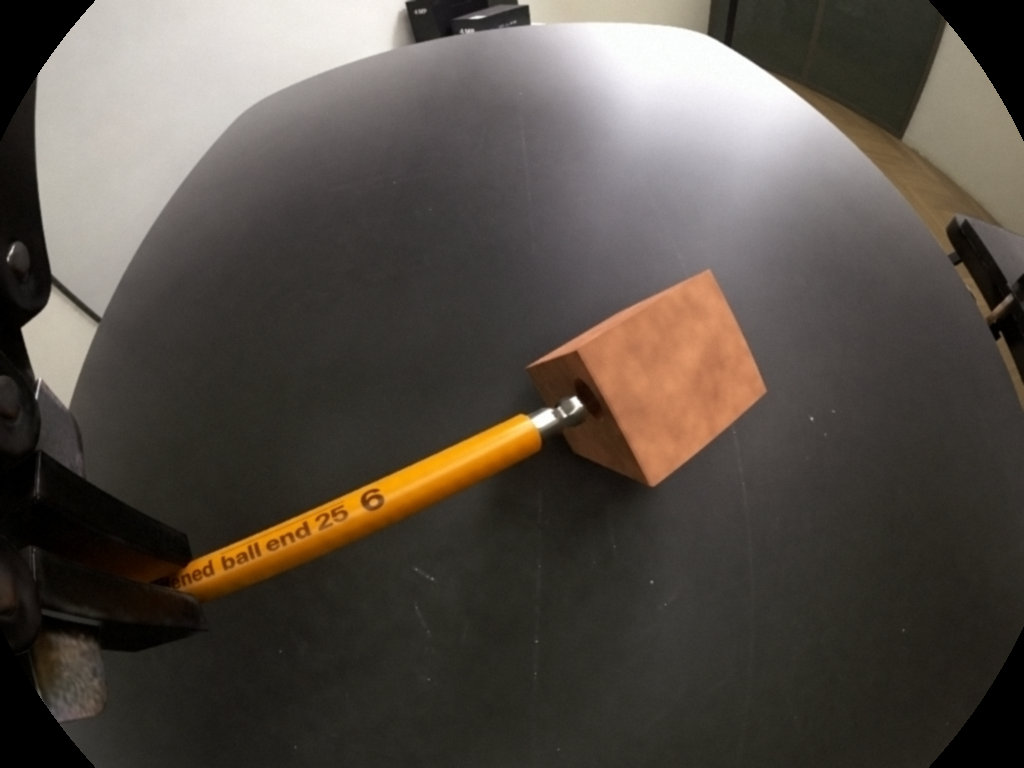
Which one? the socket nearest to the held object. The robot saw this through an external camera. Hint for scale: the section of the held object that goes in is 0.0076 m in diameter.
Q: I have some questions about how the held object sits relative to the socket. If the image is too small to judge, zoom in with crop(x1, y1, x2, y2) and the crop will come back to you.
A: crop(460, 320, 660, 520)
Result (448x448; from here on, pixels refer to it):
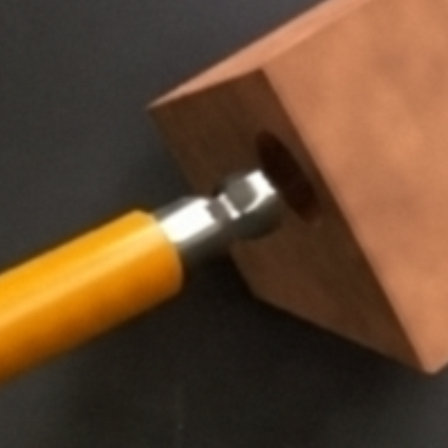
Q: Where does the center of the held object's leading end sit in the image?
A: (269,194)
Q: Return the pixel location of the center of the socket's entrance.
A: (287,178)
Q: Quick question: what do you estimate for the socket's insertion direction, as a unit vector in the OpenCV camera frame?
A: [0.85, -0.51, 0.15]
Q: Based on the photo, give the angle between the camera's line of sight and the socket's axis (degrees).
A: 73 deg
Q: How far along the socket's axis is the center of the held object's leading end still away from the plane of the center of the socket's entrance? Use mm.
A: 3.3 mm
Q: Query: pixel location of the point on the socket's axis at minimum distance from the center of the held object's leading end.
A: (258,196)
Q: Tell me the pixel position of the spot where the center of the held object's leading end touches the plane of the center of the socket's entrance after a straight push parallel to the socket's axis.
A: (299,174)
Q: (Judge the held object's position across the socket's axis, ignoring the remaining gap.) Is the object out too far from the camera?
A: No
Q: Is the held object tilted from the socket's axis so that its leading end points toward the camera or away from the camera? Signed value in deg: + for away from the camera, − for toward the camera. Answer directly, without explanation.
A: 14
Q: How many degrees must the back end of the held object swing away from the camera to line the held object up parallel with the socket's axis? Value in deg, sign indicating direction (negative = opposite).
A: 14
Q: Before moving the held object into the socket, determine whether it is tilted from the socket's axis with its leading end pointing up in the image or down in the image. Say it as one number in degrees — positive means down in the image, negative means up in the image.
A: 5
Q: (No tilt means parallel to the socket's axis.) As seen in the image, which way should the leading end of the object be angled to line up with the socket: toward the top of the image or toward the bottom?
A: top
